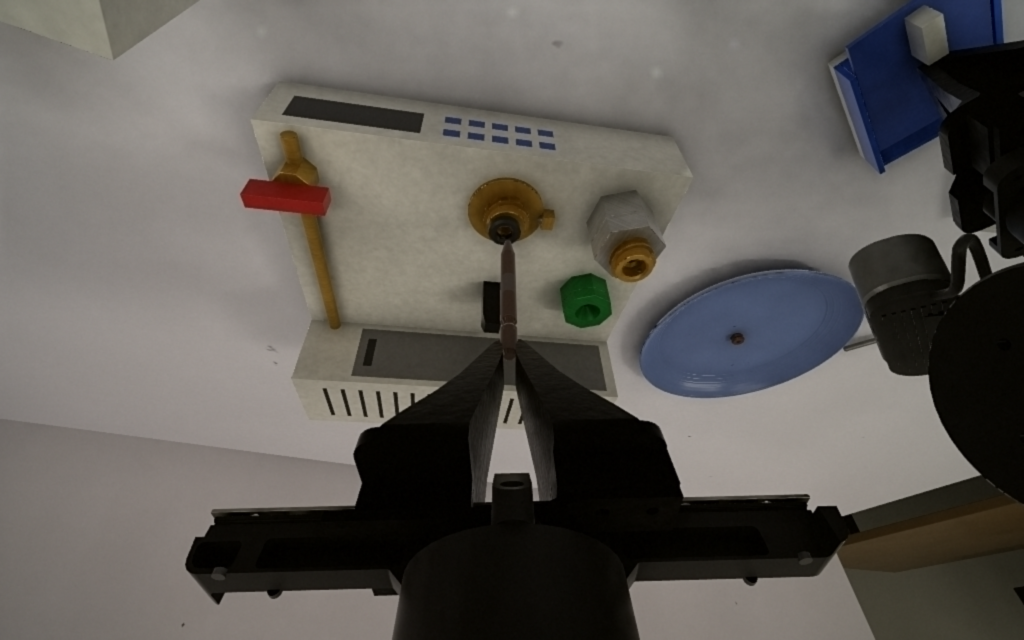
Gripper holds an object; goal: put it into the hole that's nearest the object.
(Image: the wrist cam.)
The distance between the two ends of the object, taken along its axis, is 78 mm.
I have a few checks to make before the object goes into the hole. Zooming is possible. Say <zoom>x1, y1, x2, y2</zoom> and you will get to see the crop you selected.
<zoom>450, 180, 550, 280</zoom>
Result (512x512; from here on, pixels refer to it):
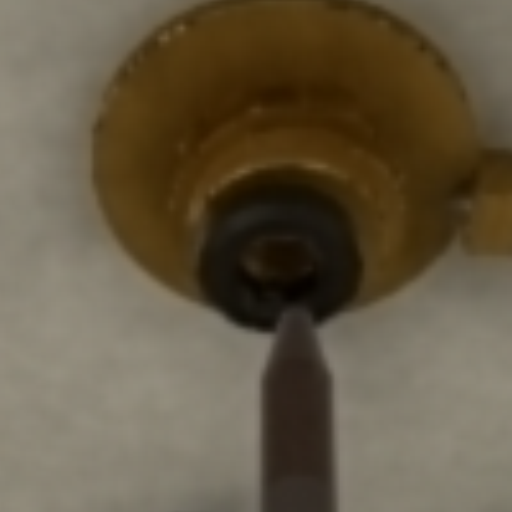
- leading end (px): (296, 319)
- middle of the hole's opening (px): (280, 278)
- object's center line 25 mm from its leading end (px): (297, 478)
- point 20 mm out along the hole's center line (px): (283, 404)
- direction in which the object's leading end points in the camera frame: [-0.01, -0.75, 0.66]
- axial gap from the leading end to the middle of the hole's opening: 6 mm
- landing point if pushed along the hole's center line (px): (294, 280)
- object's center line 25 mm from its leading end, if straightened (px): (300, 484)
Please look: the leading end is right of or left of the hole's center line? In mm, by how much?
right, 2 mm
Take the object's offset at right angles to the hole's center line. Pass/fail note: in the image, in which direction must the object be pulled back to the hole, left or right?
Left
